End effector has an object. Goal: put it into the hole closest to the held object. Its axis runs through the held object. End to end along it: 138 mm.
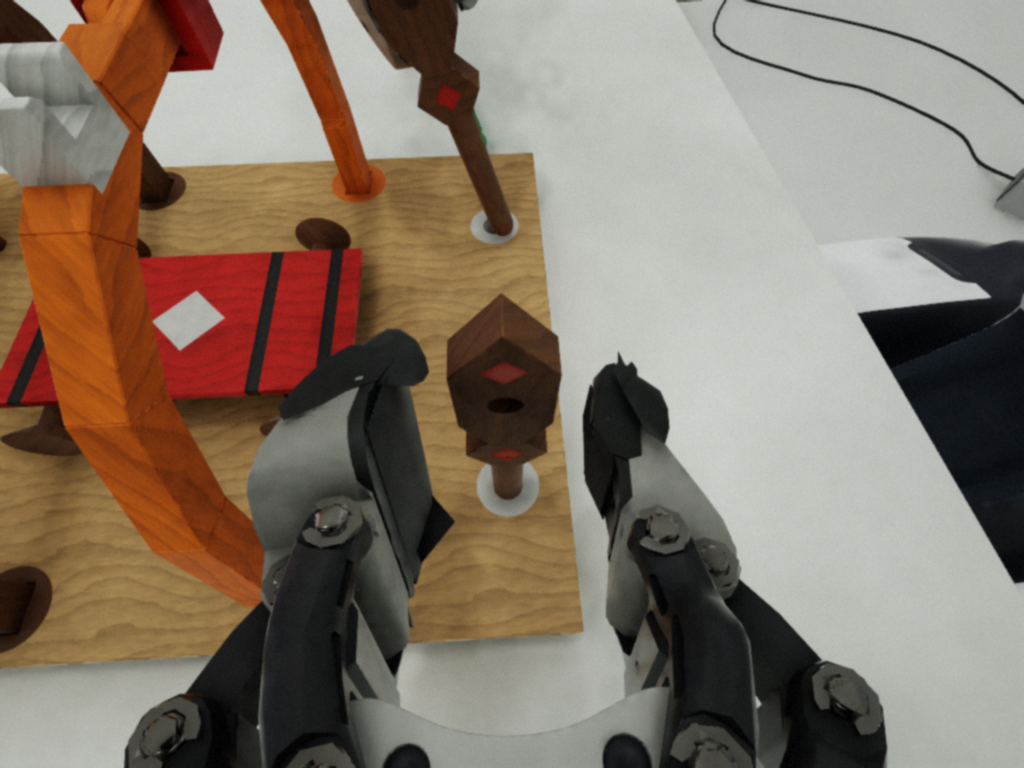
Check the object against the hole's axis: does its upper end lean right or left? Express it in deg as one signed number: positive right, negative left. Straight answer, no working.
-15

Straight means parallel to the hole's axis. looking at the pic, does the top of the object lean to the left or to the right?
left

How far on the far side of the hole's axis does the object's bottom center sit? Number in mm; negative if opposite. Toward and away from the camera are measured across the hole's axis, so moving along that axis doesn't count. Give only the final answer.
-6.1
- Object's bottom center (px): [504, 229]
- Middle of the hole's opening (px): [494, 225]
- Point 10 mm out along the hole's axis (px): [493, 210]
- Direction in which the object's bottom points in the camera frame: [0.26, 0.43, 0.86]
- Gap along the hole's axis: 3.4 mm
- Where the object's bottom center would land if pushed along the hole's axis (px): [504, 234]
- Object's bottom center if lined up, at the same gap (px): [494, 220]
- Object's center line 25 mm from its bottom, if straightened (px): [503, 189]
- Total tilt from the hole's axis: 15°
